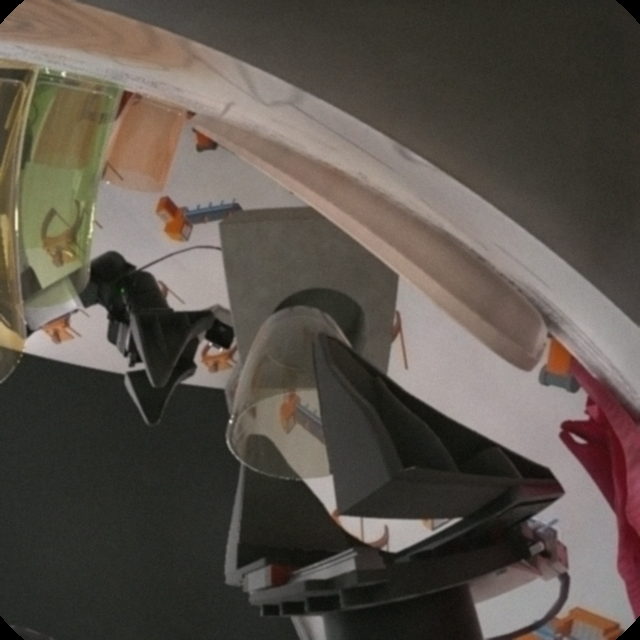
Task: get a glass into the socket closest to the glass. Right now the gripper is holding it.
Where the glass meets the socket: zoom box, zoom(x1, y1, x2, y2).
zoom(190, 240, 490, 540)
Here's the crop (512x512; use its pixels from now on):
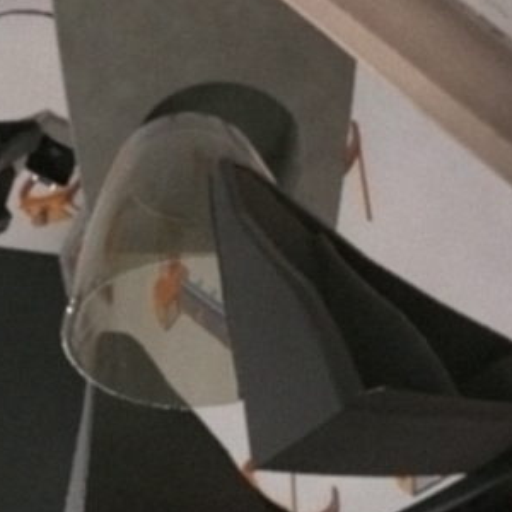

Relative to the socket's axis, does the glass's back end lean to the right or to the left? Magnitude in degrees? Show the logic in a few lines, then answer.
Leading end at x=186, y=173
50 mm back along its center line: x=193, y=269
If it were straight, that would be at x=180, y=262
The difference has a component of 12.7 px to the right
At about 3.27 px/mm, that's 12.7 / 3.27 = 3.9 mm
Its back end leans asin(3.9 / 50) = 4° that way, so its leading end points to the left
Answer: right, 4°

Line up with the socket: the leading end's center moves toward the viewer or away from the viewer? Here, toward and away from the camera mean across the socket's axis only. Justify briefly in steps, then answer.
Leading end at x=186, y=173, socket at x=219, y=161
Gap along the axis ≈ 13.1 mm
Pushed straight in, it lands at x=188, y=155
Its miss has a component of 5.1 px toward the viewer
Scale that way ≈ 2.1 px/mm
Offset = 5.1 / 2.1 = 2.4 mm
Answer: away

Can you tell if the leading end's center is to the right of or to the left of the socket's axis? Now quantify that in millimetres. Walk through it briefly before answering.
Leading end at x=186, y=173, socket at x=219, y=161
Gap along the axis ≈ 13.1 mm
Pushed straight in, it lands at x=188, y=155
Its miss has a component of 31.3 px to the left
Scale that way ≈ 2.46 px/mm
Offset = 31.3 / 2.46 = 12.7 mm
Answer: left, 12.7 mm

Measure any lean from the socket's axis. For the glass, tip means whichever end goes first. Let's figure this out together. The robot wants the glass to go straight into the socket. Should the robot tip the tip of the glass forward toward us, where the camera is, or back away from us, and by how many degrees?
Back away from us, 3 degrees.

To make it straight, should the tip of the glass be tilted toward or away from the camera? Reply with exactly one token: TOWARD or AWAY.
AWAY
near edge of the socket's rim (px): x=222, y=81
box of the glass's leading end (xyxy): [116, 111, 257, 225]
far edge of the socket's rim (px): x=216, y=228
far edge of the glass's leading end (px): x=186, y=225
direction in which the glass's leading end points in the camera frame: [-0.09, -0.54, 0.84]
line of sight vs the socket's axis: 32°
